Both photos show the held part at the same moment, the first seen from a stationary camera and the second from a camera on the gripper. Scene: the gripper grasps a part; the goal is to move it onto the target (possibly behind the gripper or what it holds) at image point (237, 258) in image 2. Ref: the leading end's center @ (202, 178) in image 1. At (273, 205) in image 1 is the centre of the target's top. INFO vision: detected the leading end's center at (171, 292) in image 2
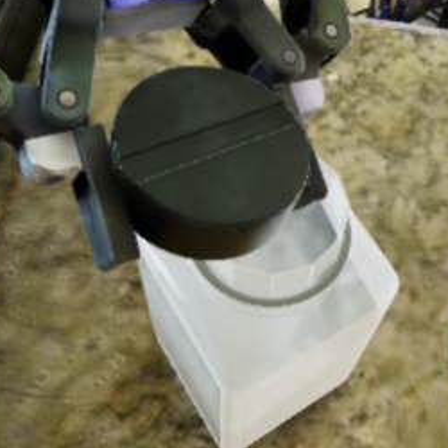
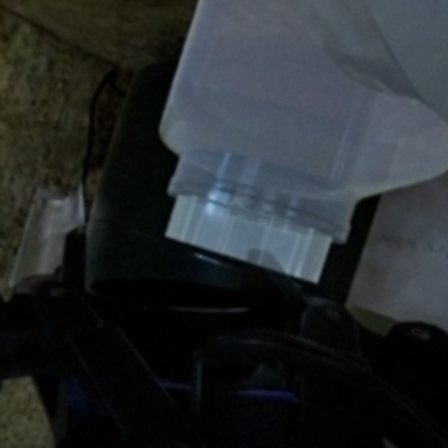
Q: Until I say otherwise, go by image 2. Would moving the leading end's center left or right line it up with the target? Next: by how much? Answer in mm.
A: 16.2 mm right
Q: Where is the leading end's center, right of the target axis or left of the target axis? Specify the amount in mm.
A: 16.2 mm left
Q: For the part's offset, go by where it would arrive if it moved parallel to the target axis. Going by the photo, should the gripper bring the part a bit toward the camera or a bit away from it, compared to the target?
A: A bit away from the camera, 14.7 mm.
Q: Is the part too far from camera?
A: No
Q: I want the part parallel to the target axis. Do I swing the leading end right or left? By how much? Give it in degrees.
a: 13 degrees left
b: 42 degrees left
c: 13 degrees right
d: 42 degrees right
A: c
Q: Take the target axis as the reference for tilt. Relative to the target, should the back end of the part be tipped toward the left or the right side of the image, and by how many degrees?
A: Toward the left side, 13 degrees
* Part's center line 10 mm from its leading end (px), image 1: (209, 158)
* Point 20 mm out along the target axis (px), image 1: (277, 173)
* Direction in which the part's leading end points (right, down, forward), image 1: [-0.32, 0.58, 0.75]
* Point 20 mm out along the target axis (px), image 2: (219, 316)
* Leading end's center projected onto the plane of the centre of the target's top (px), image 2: (186, 243)
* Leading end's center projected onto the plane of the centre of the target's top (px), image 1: (203, 203)
